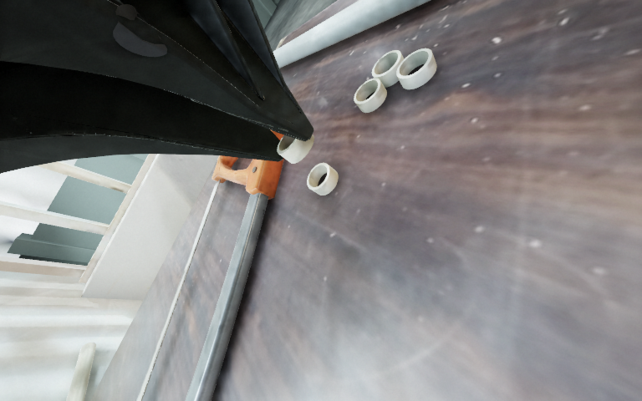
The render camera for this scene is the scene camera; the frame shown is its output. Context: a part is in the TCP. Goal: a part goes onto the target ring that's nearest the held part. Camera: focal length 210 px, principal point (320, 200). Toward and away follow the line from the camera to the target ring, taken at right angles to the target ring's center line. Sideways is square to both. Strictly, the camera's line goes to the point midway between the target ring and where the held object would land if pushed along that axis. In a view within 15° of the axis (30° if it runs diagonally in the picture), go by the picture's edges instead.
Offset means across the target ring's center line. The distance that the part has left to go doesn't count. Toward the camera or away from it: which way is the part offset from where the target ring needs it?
Toward

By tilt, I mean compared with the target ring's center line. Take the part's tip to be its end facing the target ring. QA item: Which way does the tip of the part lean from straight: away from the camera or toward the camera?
The tip leans 6° toward the camera.

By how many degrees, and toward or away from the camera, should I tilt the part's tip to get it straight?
6 degrees, away from the camera.

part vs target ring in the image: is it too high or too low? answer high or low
high

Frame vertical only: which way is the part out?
Toward the top
